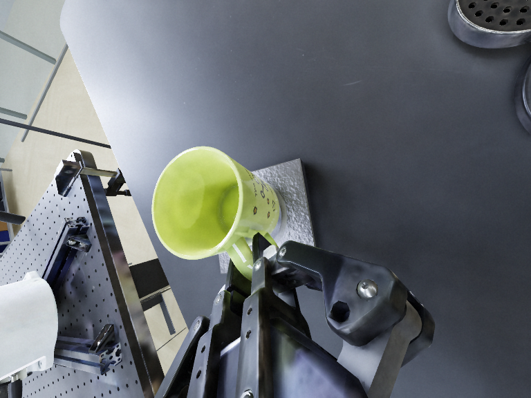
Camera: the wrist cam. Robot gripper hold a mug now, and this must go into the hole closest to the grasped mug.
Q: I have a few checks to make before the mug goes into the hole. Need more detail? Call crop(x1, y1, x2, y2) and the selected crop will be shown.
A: crop(140, 150, 290, 300)
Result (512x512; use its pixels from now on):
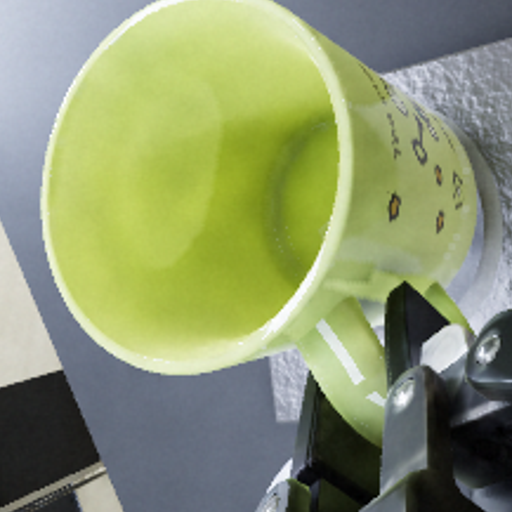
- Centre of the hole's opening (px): [377, 226]
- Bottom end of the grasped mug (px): [369, 206]
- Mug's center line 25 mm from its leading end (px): [335, 200]
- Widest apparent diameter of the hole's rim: 224 px
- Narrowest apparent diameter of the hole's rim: 197 px
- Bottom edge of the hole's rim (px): [386, 339]
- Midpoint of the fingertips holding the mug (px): [384, 345]
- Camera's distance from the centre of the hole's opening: 23.0 cm
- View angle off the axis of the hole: 28°
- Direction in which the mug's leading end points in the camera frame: [0.35, 0.14, 0.93]
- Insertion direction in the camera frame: [0.39, 0.03, 0.92]
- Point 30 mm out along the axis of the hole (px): [335, 231]
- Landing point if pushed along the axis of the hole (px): [378, 206]

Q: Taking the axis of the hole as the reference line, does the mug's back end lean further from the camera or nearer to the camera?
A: Nearer

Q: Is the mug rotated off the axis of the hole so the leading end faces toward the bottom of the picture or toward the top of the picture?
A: Down

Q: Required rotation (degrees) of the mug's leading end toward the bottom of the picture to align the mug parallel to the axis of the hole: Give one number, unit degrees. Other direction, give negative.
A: -6

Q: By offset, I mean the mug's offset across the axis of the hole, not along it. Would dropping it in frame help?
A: Yes

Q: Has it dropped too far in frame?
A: No
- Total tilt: 7°
